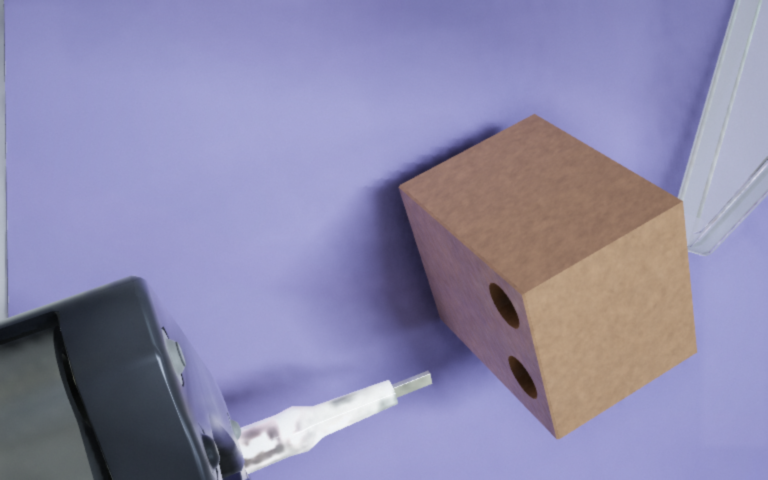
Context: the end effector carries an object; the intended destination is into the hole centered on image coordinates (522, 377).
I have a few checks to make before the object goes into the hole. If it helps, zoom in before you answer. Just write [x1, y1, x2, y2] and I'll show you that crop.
[200, 70, 610, 480]
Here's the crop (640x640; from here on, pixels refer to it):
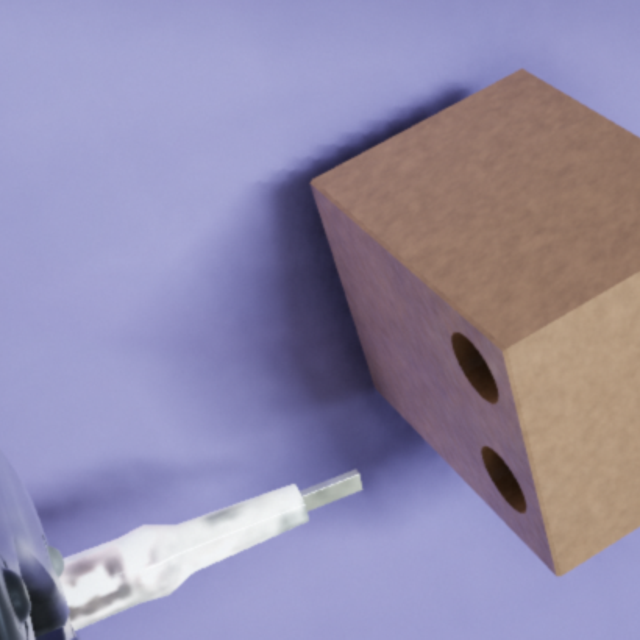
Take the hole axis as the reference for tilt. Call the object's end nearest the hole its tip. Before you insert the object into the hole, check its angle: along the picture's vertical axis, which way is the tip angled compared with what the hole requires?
Down
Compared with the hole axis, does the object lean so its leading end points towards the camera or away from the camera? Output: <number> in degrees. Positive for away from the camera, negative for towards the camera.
-0.2
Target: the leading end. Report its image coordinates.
(359, 479)
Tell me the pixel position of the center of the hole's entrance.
(503, 479)
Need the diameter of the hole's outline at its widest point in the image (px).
79 px
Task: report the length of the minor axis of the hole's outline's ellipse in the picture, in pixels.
21 px
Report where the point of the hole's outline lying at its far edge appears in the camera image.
(494, 484)
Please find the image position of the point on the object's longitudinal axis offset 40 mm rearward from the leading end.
(71, 593)
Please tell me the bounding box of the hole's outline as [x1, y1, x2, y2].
[481, 445, 526, 513]
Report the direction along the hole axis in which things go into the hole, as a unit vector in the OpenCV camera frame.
[0.86, -0.47, 0.22]
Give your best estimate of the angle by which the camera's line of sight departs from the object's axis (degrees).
79.3°
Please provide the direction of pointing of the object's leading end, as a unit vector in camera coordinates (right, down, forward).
[0.92, -0.33, 0.19]
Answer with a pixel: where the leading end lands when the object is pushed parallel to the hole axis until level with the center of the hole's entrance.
(466, 416)
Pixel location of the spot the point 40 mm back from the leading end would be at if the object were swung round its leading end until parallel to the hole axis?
(91, 637)
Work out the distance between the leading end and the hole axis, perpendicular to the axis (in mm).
9.7 mm
